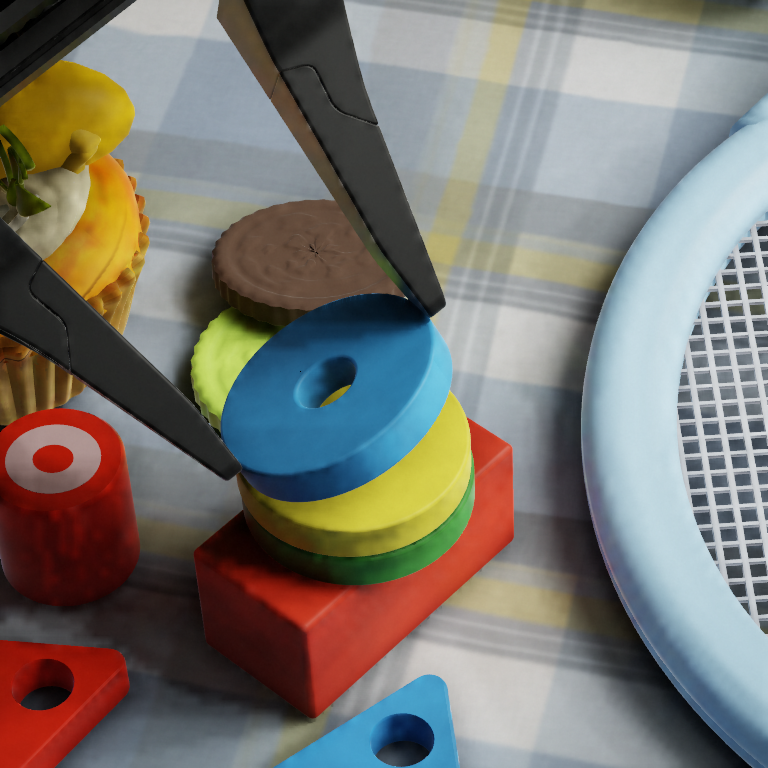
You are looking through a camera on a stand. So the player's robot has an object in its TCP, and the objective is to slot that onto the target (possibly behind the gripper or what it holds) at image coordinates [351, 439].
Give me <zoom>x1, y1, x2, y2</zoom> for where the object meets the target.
<zoom>130, 210, 570, 650</zoom>
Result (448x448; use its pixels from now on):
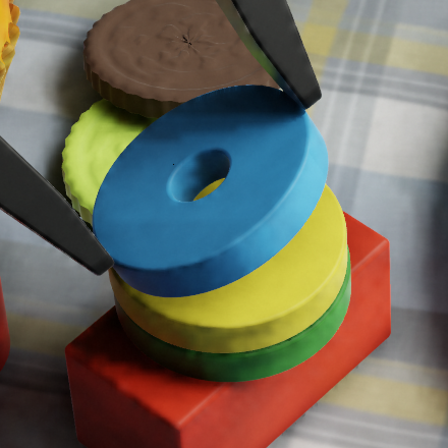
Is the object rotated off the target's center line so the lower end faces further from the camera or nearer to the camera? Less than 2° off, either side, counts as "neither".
Nearer
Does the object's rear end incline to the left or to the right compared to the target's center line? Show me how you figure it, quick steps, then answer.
Lower end at [219, 203]
10 mm back along its center line: [193, 167]
If it were straight, that would be at [216, 165]
The difference has a component of 23.5 px to the left
At about 5.67 px/mm, that's 23.5 / 5.67 = 4.1 mm
Its rear end leans asin(4.1 / 10) = 24° that way, so its lower end points to the right
Final answer: Left
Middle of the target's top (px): [226, 233]
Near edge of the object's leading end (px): [220, 289]
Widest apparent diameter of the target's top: 243 px
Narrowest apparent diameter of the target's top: 181 px
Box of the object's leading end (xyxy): [112, 112, 329, 299]
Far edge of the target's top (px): [219, 144]
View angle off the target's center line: 42°
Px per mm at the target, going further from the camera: 4.1
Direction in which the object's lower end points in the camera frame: [0.46, 0.65, 0.60]
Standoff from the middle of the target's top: 10.5 mm
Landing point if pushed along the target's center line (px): [222, 242]
